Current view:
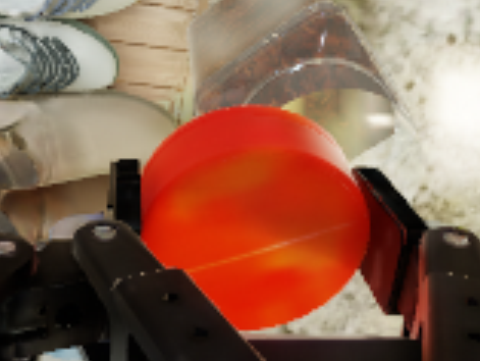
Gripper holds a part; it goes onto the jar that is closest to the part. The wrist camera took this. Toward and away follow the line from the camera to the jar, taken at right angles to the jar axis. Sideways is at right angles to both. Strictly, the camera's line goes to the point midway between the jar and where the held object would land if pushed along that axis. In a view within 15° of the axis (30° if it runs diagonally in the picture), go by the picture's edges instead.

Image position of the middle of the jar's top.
(330, 174)

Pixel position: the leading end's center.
(242, 198)

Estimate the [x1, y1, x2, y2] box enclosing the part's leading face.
[136, 103, 347, 277]

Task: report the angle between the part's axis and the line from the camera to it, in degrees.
35.5

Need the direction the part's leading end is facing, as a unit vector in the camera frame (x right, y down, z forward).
[-0.05, -0.54, 0.84]

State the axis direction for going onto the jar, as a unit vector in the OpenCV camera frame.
[-0.02, -0.47, 0.88]

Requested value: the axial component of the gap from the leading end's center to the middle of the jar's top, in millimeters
8.8

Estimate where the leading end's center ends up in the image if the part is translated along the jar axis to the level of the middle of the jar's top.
(239, 182)

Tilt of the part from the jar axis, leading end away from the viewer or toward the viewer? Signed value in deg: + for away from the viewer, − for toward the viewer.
-5.4

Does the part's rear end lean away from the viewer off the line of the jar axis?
yes

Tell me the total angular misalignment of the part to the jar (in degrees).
5.4
